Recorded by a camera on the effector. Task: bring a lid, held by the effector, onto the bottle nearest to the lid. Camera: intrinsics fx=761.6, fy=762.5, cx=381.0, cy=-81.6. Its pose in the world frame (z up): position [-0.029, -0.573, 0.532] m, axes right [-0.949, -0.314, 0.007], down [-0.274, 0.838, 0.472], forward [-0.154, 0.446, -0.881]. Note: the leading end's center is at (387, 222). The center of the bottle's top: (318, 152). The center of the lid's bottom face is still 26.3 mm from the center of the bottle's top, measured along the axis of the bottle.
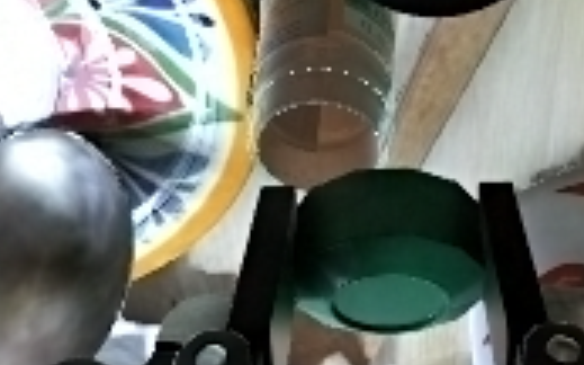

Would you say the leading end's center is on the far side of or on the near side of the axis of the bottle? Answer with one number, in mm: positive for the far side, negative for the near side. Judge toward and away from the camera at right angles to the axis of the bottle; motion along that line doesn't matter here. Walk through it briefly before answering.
Leading end at (387, 222), bottle at (318, 152)
Gap along the axis ≈ 26.3 mm
Pushed straight on, it lands at (385, 134)
Its miss has a component of 20.2 px to the near side
Scale that way ≈ 3.02 px/mm
Offset = 20.2 / 3.02 = 6.7 mm
Answer: -6.7

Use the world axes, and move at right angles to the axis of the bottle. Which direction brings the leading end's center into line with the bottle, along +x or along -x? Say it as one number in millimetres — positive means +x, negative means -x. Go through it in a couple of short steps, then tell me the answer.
Move right ≈ -16.3 mm, along [-0.96, -0.27, 0.00]
Move to the far side ≈ 6.7 mm, along [-0.27, 0.96, 0.00]
x: -16.3 × -0.96 + 6.7 × -0.27 = 13.8 mm
Answer: 13.8

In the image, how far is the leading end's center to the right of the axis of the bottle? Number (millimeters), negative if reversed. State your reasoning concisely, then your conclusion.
Leading end at (387, 222), bottle at (318, 152)
Gap along the axis ≈ 26.3 mm
Pushed straight on, it lands at (385, 134)
Its miss has a component of 66.2 px right
Scale that way ≈ 4.06 px/mm
Offset = 66.2 / 4.06 = 16.3 mm
Answer: 16.3

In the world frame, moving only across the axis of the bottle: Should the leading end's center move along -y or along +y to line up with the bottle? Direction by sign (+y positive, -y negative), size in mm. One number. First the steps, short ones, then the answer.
Move right ≈ -16.3 mm, along [-0.96, -0.27, 0.00]
Move to the far side ≈ 6.7 mm, along [-0.27, 0.96, 0.00]
y: -16.3 × -0.27 + 6.7 × 0.96 = 10.8 mm
Answer: 10.8

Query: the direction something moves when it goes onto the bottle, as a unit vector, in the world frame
[0.00, 0.00, -1.00]

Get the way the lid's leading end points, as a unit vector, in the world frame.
[0.06, -0.15, -0.99]

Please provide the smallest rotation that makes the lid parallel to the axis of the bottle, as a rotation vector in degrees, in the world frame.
[9, 3, 0]

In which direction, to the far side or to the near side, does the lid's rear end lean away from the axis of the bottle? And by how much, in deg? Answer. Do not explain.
10° to the far side
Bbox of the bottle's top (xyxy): [249, 98, 388, 201]
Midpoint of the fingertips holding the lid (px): (387, 217)
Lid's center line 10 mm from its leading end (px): (388, 268)
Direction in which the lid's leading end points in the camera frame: [-0.02, -0.61, 0.79]
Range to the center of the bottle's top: 19.8 cm
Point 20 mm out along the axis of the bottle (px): (312, 218)
